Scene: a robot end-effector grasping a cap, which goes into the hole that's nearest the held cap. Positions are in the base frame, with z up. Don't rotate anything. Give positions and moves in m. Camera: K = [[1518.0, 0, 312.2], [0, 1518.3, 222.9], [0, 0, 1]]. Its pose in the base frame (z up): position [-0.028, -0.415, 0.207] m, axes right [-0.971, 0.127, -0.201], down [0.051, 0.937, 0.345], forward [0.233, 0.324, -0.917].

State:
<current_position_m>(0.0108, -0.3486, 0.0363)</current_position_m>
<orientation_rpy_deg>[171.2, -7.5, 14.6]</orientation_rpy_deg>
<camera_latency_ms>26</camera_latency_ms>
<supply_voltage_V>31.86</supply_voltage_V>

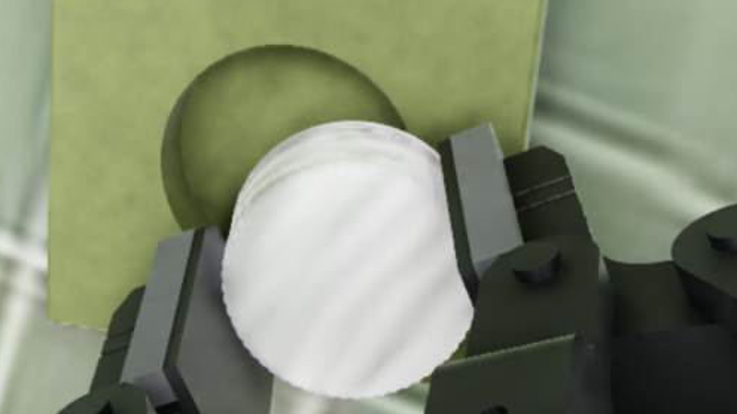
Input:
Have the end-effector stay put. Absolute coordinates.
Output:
(0.0108, -0.3486, 0.0363)
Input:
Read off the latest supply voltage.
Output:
31.86 V
